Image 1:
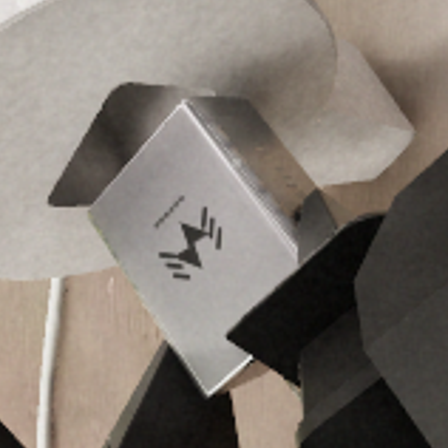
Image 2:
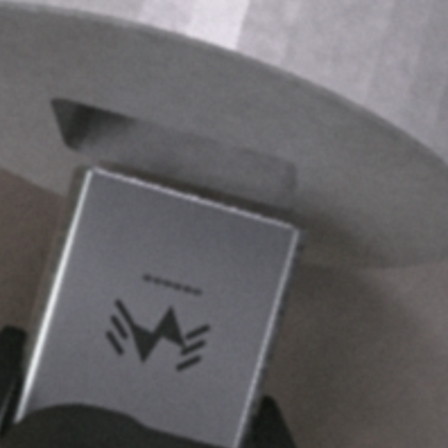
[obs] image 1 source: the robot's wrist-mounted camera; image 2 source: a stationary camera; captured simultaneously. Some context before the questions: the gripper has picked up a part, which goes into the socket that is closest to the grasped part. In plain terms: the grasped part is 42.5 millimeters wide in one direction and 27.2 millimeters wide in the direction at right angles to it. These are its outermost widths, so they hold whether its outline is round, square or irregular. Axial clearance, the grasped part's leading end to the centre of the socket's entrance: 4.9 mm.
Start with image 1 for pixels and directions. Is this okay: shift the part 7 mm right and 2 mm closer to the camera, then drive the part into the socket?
No. That move goes the wrong way. Tilt the part's tail end 10.0 degrees left and 9.7 degrees closer to the camera, pivoting on its leading end. Turn it 11.9 degrees counterclockwise, as seen from its tail end. Shift the part 7 mm left and 2 mm closer to the camera. Then guide it straight in.
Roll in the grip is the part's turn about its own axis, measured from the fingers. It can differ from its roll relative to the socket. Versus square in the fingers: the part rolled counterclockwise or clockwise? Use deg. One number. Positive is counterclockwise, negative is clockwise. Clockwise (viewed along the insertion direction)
1.4
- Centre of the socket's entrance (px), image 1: (129,149)
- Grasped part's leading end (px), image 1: (166,155)
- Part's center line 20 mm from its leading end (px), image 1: (213,220)
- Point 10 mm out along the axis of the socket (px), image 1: (144,182)
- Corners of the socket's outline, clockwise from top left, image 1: (116,81), (221,90), (140,205), (42,207)
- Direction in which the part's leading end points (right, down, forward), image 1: [-0.55, -0.74, 0.39]
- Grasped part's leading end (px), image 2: (189,197)
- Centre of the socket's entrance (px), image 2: (176,155)
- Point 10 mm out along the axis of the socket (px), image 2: (160,206)
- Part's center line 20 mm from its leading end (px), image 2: (159,302)
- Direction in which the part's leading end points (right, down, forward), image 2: [0.28, -0.96, 0.01]
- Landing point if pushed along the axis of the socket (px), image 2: (197,172)
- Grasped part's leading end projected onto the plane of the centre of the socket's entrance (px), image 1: (159,140)
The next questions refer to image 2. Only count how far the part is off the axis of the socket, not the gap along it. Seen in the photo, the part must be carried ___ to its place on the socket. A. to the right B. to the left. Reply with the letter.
B
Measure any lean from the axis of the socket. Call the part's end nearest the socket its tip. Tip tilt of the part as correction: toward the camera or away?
As correction, the tip should be tilted 13.8° away from the camera.
